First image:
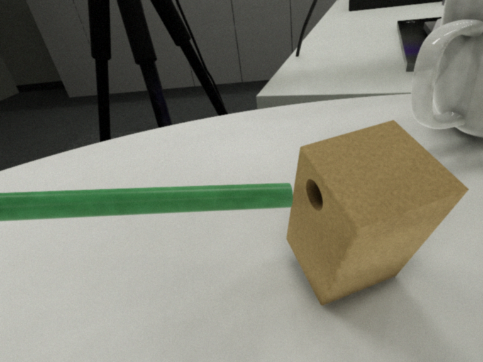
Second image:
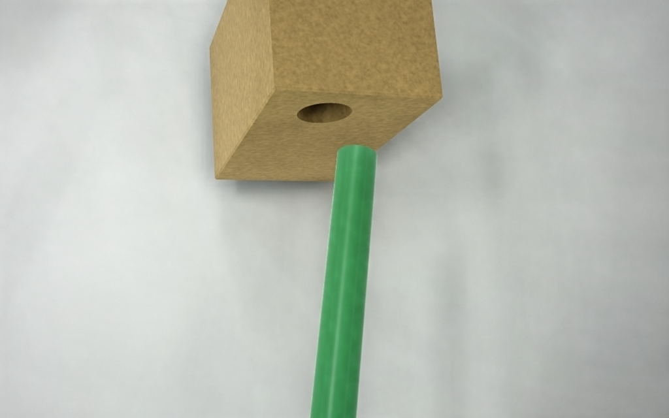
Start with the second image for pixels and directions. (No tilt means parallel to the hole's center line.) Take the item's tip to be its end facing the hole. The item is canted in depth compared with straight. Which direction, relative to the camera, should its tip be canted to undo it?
Toward the camera
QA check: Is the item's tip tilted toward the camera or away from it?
The tip is tilted 11° away from the camera.
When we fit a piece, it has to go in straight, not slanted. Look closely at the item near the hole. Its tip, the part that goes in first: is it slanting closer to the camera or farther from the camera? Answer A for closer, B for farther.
B
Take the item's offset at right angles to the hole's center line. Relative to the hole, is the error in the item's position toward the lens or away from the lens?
Toward the lens
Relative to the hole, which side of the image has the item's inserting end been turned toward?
Right
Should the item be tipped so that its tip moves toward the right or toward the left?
Its tip should move toward the left.
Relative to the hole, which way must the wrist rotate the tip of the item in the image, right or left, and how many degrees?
Left, 10 degrees
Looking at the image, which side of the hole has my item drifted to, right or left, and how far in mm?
Right, 6.1 mm
